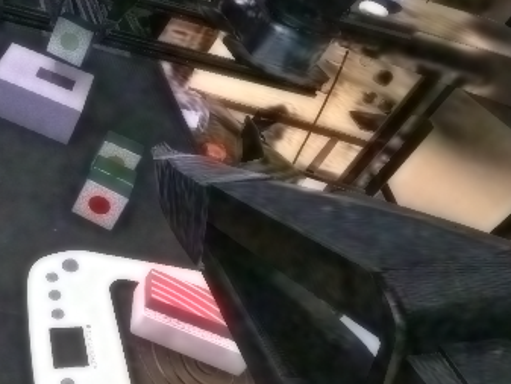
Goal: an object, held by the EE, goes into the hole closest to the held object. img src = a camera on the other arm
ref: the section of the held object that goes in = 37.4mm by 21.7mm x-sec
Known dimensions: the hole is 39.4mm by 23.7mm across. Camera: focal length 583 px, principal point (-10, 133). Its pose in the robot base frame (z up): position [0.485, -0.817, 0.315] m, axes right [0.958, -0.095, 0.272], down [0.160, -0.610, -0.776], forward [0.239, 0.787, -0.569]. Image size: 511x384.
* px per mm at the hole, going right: 1.0
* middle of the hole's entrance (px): (55, 78)

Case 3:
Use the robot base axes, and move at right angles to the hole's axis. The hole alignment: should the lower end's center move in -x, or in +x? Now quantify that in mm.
+x, 0.1 mm
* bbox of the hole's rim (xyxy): [34, 66, 75, 91]

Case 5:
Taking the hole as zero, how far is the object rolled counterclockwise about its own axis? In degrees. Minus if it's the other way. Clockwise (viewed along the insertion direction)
-9

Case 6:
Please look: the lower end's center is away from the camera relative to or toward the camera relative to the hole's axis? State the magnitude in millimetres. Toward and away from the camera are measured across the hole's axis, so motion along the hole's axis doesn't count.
Unclear from this view: somewhere between 12.0 mm toward and 2.0 mm away. A closer look or another angle would help.
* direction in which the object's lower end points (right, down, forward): [-0.28, 0.79, 0.55]
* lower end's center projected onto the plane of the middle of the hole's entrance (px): (56, 80)

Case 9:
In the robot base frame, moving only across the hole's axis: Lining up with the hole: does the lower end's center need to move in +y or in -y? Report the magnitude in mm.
Can't tell exactly from this view: probably between 5.0 mm -y and 7.0 mm +y. I'd look again from closer, or from another side.

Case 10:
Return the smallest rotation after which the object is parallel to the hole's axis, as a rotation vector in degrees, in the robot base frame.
[1, 0, 0]
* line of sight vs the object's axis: 66°
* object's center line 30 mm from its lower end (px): (77, 28)

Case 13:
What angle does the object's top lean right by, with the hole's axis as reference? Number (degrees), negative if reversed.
0

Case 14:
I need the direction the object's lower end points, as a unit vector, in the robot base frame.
[-0.01, -0.02, -1.00]
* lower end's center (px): (66, 56)
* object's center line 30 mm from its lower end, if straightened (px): (77, 29)
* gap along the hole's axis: 29.0 mm
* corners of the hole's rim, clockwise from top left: (40, 66), (75, 81), (71, 91), (34, 76)
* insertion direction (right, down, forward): [-0.27, 0.78, 0.57]
